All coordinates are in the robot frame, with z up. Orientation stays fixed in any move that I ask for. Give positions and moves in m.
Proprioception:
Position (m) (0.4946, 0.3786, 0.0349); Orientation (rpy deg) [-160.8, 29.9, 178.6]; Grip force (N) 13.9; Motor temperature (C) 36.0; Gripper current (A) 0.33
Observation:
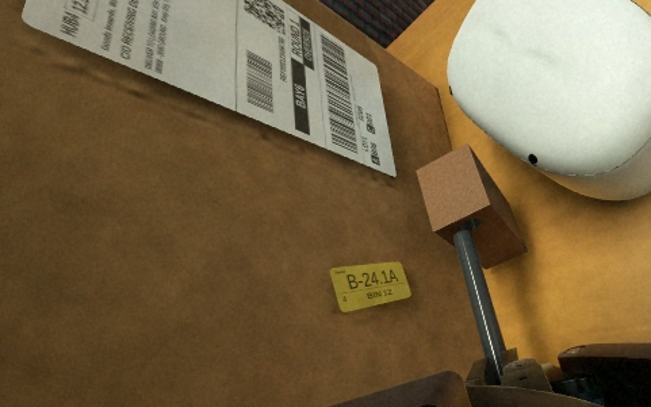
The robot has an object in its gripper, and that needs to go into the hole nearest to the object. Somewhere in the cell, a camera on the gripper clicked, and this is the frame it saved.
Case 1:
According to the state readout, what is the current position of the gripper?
(0.4946, 0.3786, 0.0349)
